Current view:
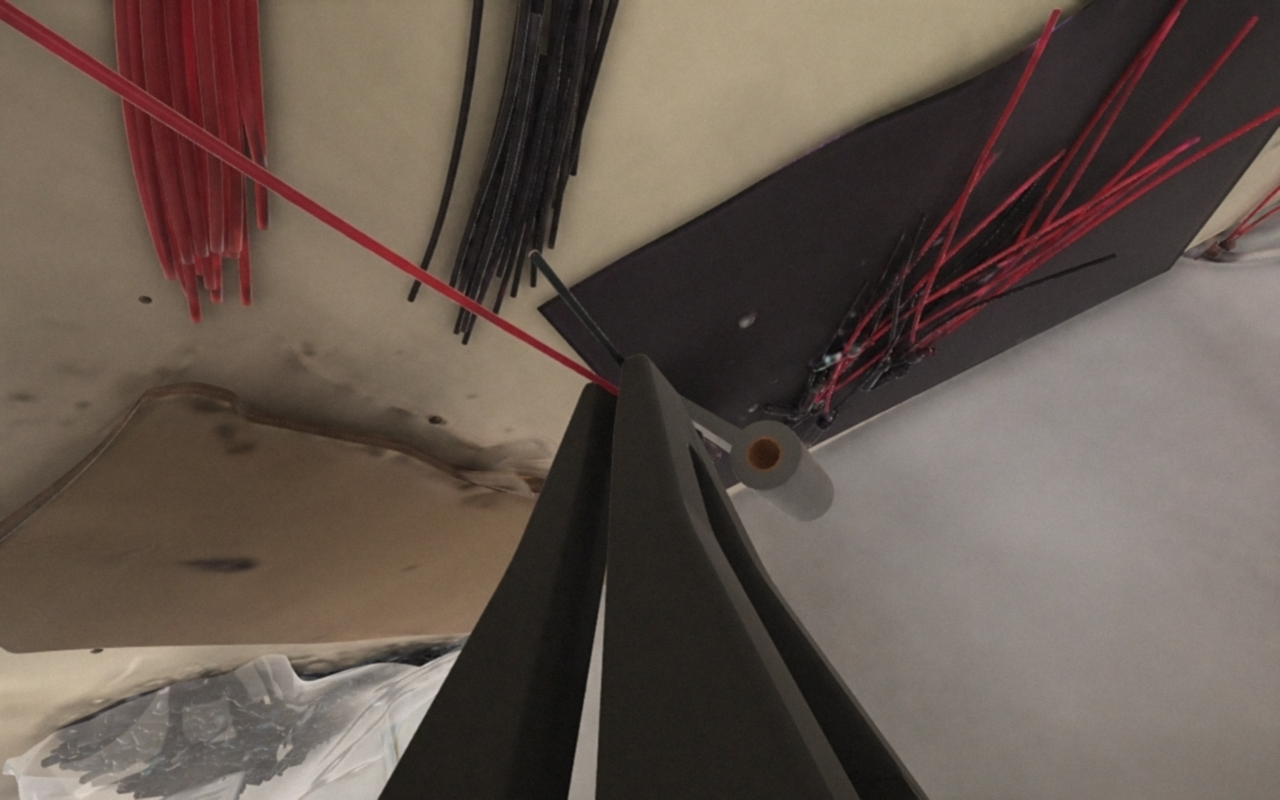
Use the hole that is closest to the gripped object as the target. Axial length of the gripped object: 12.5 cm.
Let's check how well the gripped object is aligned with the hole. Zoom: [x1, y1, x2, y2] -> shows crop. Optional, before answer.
[650, 390, 800, 540]
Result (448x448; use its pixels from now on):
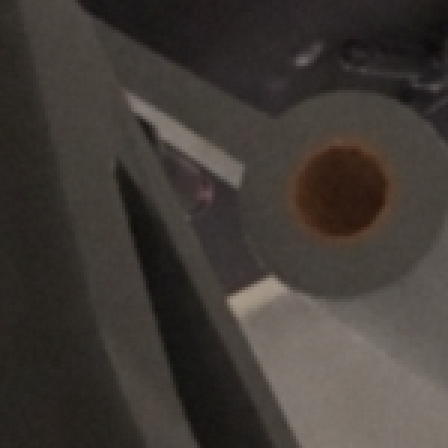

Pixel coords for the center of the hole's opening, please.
(340, 191)

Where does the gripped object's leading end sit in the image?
(193, 197)

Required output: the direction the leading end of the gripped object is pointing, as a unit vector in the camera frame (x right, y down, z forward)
[0.49, 0.34, 0.80]

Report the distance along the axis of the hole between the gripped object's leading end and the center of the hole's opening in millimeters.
11.2 mm

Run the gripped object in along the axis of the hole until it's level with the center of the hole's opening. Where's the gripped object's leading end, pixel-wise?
(244, 236)

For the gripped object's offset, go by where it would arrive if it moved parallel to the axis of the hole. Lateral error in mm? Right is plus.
-8.0 mm

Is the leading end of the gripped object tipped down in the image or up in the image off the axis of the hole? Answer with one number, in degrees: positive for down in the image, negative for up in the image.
-1

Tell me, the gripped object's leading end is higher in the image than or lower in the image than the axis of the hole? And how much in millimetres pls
Lower, 2.5 mm

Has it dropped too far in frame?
Yes

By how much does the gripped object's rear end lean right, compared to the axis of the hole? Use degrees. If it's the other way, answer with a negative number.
-1
